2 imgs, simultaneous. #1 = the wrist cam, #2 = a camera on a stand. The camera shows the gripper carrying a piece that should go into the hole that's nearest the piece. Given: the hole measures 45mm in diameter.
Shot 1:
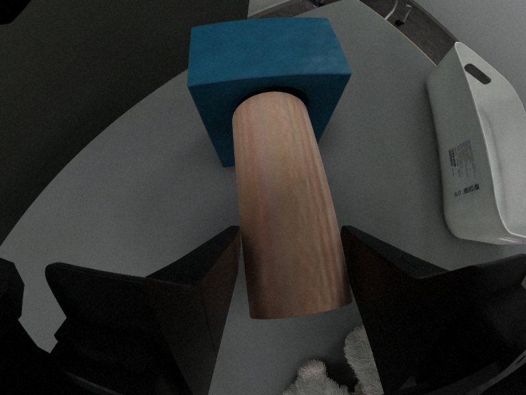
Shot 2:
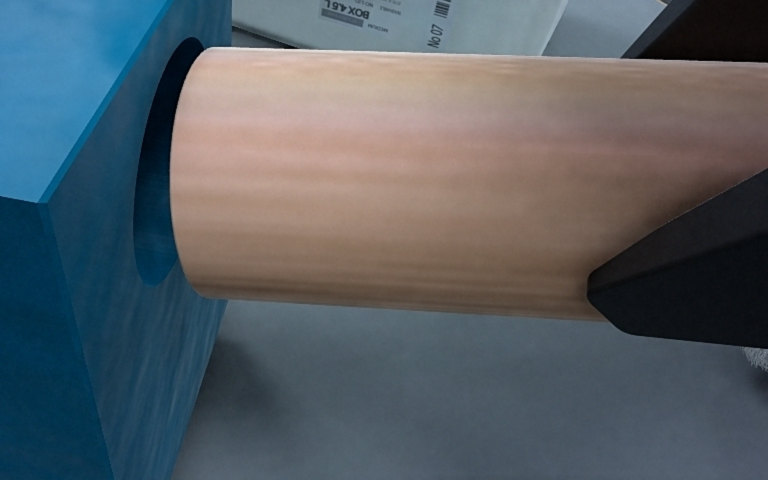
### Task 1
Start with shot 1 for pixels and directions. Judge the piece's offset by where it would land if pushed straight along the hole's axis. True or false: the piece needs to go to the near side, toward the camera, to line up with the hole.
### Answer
False

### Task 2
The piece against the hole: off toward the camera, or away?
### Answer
toward the camera

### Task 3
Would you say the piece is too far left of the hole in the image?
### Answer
Yes

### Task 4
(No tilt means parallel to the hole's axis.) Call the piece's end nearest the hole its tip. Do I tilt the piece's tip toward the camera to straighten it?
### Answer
Yes.

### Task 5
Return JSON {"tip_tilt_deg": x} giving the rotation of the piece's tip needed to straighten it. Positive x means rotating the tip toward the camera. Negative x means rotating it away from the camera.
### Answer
{"tip_tilt_deg": 10.8}
